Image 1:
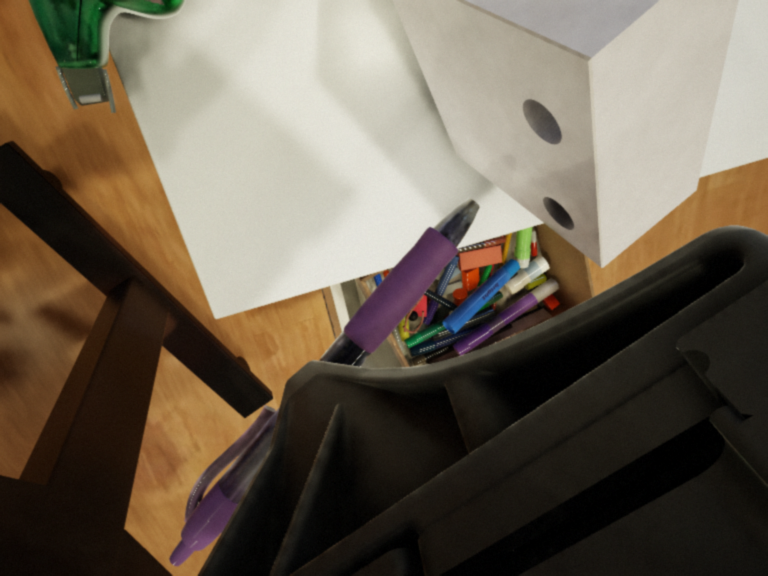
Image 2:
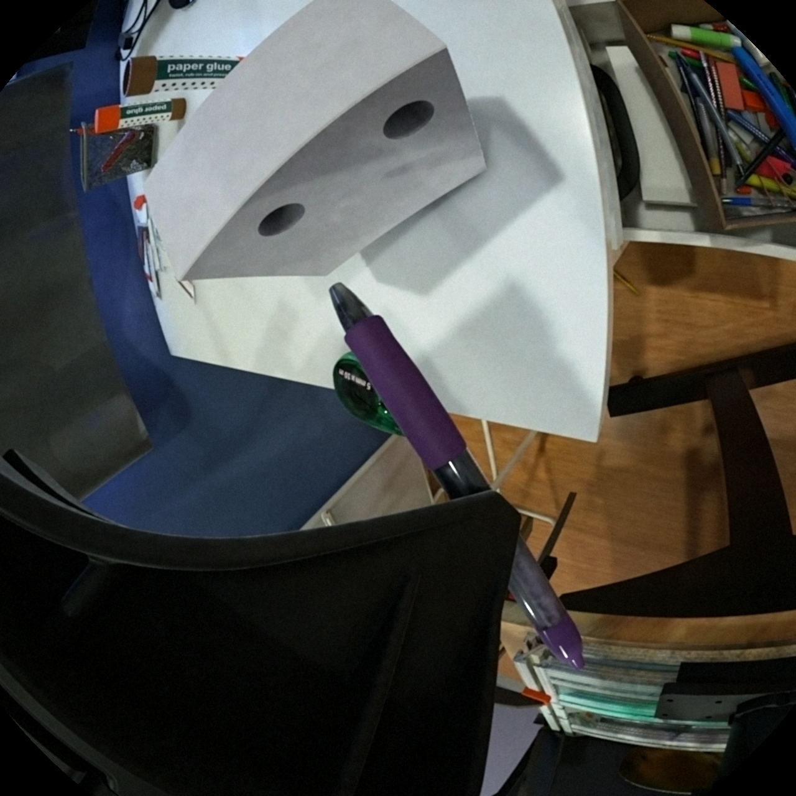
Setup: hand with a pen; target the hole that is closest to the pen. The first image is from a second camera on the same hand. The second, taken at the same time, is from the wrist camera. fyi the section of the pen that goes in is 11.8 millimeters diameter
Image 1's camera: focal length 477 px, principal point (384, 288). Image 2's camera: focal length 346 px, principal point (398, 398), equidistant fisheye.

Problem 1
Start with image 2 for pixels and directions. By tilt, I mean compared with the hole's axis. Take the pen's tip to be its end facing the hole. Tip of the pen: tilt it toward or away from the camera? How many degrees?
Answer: Toward, 10°
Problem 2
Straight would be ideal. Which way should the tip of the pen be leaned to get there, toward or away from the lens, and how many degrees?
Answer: Toward the lens, 10°
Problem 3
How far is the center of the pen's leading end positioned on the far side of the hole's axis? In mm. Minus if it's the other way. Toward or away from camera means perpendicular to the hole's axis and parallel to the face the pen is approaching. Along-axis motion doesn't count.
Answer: -5
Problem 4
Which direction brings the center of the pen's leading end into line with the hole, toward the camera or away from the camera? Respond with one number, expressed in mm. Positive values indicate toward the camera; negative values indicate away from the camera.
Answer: -5
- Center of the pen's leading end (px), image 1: (474, 202)
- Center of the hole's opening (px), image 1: (541, 122)
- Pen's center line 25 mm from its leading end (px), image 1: (420, 267)
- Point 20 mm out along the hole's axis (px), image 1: (488, 167)
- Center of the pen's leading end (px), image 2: (335, 287)
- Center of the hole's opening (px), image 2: (281, 220)
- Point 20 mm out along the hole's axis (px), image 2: (311, 271)
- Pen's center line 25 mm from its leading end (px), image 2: (384, 362)
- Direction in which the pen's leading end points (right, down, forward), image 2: [-0.54, -0.84, 0.06]
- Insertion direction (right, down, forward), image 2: [-0.50, -0.86, -0.11]
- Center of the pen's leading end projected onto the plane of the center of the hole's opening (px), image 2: (288, 207)
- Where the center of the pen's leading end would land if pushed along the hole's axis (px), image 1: (549, 138)
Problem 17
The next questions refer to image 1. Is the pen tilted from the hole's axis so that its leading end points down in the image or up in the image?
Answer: Up
